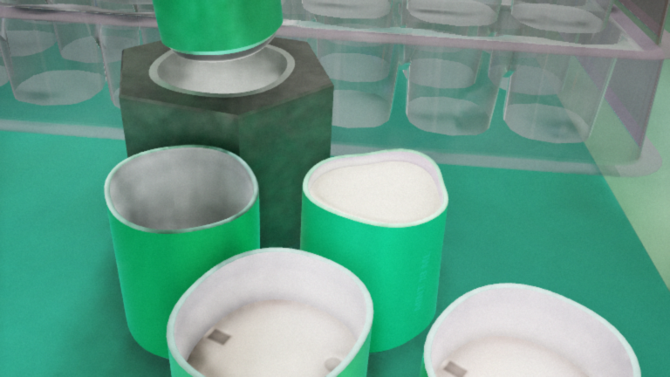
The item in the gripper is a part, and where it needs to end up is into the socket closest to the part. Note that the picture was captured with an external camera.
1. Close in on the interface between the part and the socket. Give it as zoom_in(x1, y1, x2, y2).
zoom_in(120, 0, 360, 240)
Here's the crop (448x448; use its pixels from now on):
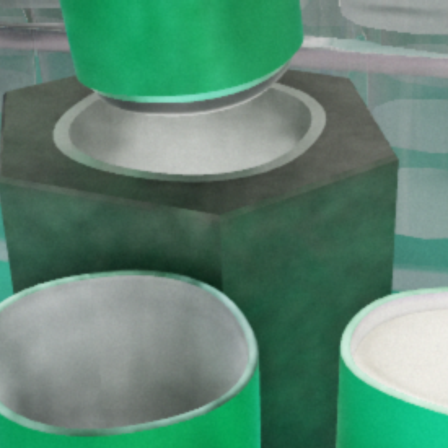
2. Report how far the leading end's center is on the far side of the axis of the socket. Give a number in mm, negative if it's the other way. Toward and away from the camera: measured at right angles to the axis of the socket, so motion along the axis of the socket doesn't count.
4.6
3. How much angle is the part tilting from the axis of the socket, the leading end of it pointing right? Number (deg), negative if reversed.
7
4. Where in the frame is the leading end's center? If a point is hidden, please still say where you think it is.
(197, 84)
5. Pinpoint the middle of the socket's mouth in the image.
(193, 121)
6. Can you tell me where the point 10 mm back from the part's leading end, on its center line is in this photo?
(185, 9)
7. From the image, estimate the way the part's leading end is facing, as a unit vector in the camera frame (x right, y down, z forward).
[0.06, 0.83, 0.55]
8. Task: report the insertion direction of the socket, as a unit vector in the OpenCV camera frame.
[-0.05, 0.84, 0.54]
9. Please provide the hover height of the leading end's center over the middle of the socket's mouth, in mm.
3.4
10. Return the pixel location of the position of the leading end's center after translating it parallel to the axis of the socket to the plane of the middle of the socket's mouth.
(198, 108)
